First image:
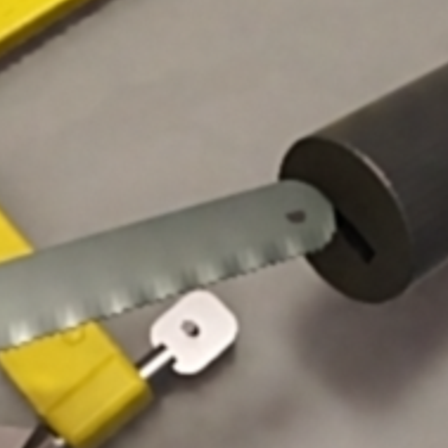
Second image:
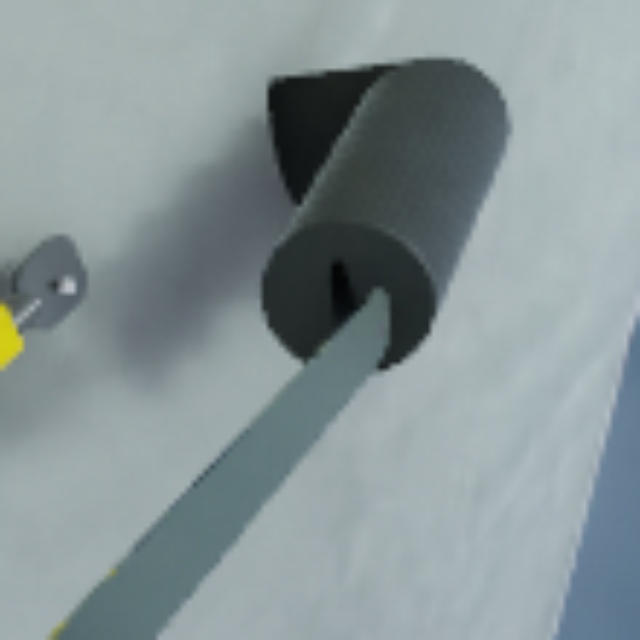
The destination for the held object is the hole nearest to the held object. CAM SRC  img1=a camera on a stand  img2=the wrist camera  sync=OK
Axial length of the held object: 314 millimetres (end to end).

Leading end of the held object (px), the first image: [331, 206]
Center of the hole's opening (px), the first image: [340, 223]
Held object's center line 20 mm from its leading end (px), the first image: [204, 244]
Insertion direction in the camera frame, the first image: [0.70, -0.46, 0.55]
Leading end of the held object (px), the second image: [387, 316]
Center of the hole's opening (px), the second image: [344, 303]
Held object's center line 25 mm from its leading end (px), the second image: [336, 376]
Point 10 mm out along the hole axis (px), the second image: [327, 338]
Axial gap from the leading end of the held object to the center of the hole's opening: 5 mm
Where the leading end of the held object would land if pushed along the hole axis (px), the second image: [396, 297]
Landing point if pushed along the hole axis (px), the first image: [357, 190]
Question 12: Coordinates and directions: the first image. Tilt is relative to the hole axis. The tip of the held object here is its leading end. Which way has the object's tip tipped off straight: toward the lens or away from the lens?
Toward the lens, by 5.3°.
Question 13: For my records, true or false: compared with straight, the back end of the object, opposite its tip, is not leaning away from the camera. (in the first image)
False
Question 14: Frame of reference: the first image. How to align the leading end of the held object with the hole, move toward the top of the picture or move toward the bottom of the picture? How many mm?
3 mm down
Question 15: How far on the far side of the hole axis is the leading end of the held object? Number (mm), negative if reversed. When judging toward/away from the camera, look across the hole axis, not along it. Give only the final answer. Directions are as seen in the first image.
-8
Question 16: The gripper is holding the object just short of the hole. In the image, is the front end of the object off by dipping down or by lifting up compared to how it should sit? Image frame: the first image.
down
